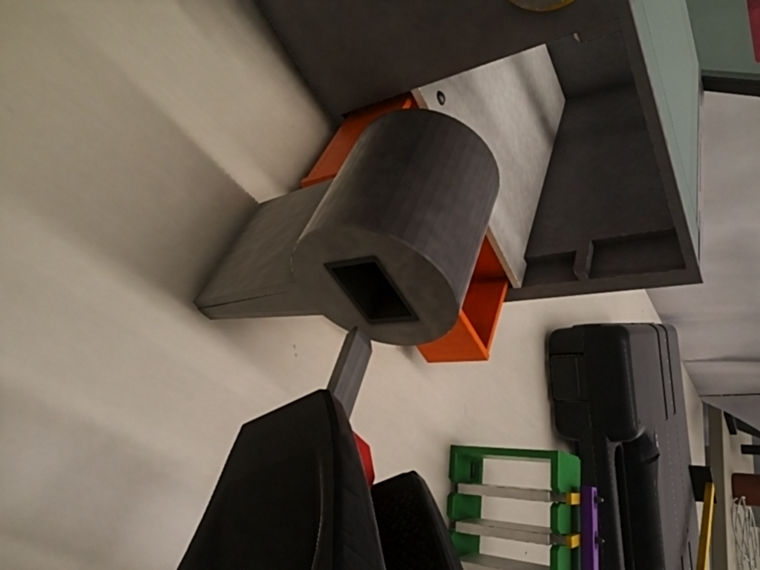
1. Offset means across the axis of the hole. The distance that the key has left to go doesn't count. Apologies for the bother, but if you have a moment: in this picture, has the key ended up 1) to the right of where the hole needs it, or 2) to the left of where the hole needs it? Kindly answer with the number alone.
1
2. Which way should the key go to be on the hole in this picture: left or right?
left
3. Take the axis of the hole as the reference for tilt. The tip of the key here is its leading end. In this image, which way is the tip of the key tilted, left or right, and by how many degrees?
Left, 3 degrees
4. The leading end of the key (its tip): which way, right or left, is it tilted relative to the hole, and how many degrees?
Left, 3°
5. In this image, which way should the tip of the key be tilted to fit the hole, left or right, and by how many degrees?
Right, 3 degrees
